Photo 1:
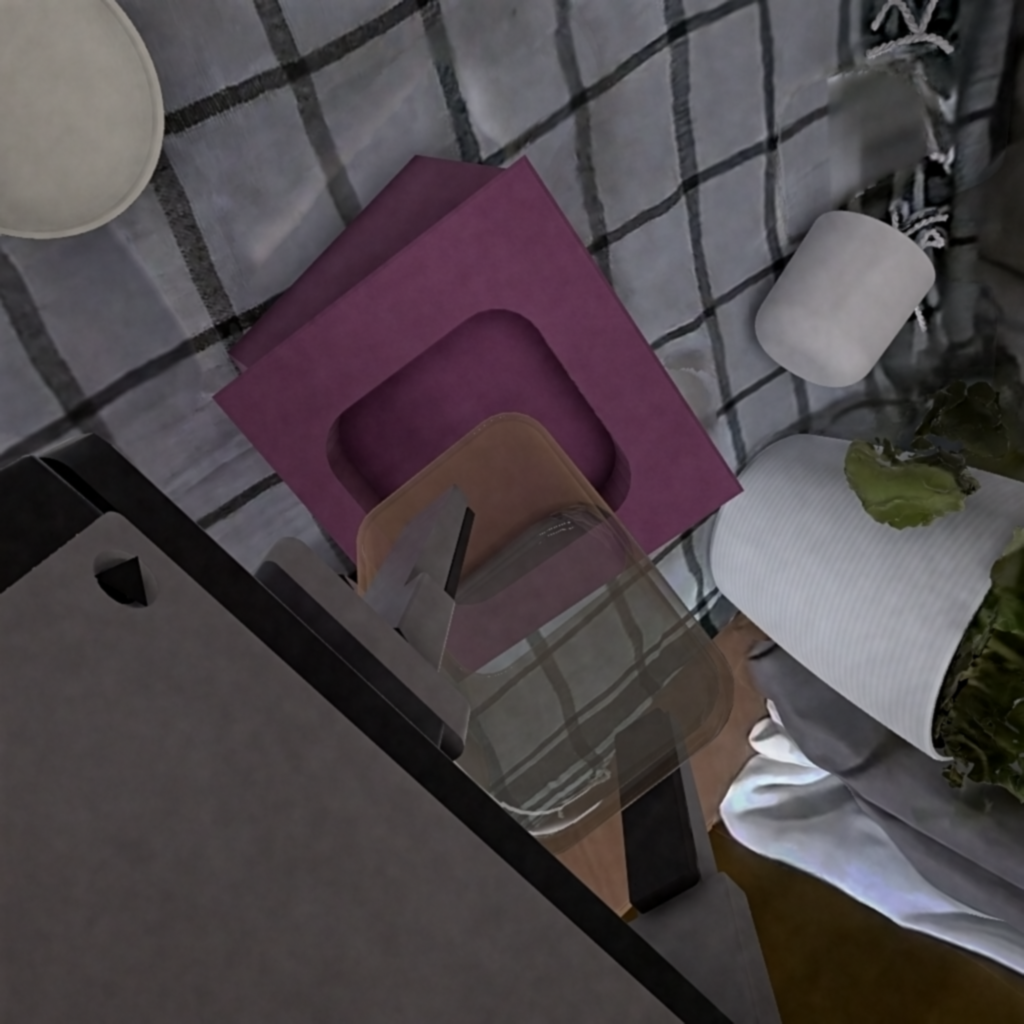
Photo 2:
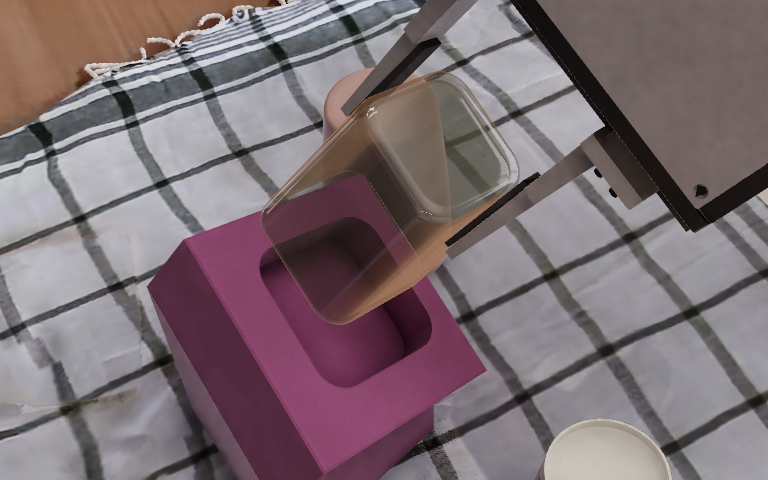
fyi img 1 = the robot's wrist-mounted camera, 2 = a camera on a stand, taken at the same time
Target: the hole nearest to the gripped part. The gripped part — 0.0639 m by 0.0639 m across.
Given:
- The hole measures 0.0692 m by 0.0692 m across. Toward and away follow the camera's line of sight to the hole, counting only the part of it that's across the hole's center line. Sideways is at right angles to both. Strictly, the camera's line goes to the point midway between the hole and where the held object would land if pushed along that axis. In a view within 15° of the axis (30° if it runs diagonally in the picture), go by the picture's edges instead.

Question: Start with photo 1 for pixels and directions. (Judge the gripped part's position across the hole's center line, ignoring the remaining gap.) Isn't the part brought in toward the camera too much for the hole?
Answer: No

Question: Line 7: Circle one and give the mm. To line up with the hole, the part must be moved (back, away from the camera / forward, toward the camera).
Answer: Forward, toward the camera, 24.6 mm

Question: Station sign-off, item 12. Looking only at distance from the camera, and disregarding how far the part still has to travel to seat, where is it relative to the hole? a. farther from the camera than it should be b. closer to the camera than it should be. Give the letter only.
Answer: a

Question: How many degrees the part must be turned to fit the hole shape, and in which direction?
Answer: 2° clockwise

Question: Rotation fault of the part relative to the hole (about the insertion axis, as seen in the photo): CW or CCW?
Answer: CCW

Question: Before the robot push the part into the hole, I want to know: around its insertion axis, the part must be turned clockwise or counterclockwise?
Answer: Clockwise

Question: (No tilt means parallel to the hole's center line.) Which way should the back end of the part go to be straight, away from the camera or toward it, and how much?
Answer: Away from the camera, 4 degrees.

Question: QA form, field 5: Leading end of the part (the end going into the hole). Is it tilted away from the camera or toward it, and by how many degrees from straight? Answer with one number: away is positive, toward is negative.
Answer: 4°

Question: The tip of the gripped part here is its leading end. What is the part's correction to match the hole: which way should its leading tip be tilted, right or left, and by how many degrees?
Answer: Right, 5 degrees

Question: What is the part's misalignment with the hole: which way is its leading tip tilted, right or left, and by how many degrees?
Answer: Left, 5 degrees

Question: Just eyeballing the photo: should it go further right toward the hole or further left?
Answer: It should go further left.

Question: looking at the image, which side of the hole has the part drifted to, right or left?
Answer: right
